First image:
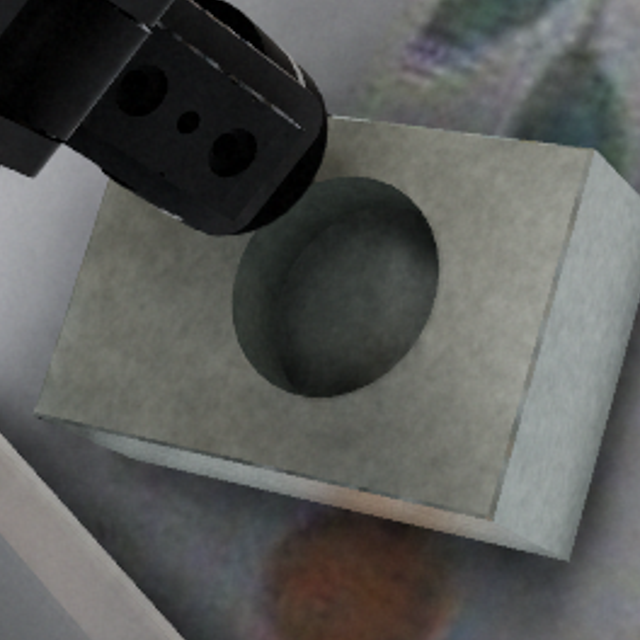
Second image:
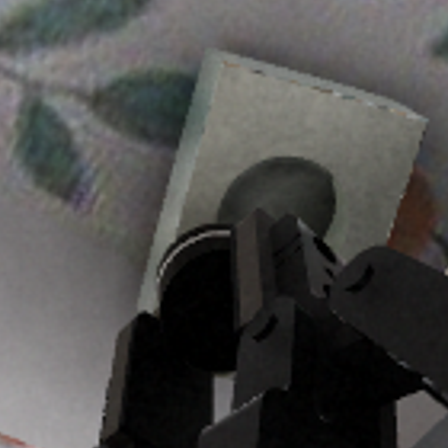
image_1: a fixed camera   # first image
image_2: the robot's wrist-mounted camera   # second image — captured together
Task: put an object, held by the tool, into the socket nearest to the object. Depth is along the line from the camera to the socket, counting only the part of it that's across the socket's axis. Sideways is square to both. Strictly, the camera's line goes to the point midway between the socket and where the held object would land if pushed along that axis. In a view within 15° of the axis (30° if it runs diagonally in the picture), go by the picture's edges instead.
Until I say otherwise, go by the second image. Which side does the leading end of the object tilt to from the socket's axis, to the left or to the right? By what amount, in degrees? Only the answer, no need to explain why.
left, 0.3°

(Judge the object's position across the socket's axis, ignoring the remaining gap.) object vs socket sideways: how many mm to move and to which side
20 mm, right

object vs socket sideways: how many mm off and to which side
20 mm, left

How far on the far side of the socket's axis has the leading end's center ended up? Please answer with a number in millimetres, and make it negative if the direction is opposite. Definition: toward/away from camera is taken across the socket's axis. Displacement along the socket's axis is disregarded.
1

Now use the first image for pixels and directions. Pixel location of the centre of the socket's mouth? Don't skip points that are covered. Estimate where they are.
(333, 285)

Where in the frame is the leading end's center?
(246, 148)

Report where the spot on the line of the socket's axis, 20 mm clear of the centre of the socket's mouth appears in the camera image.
(263, 238)

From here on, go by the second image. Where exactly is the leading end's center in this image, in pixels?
(214, 277)

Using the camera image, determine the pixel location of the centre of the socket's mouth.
(283, 222)

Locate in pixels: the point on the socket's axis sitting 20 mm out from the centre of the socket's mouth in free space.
(302, 251)

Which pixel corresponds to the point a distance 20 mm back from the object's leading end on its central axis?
(227, 313)

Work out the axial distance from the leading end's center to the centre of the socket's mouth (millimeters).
10 mm

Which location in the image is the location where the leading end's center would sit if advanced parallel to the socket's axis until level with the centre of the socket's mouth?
(209, 261)

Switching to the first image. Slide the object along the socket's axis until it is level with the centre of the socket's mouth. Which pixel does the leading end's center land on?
(281, 174)
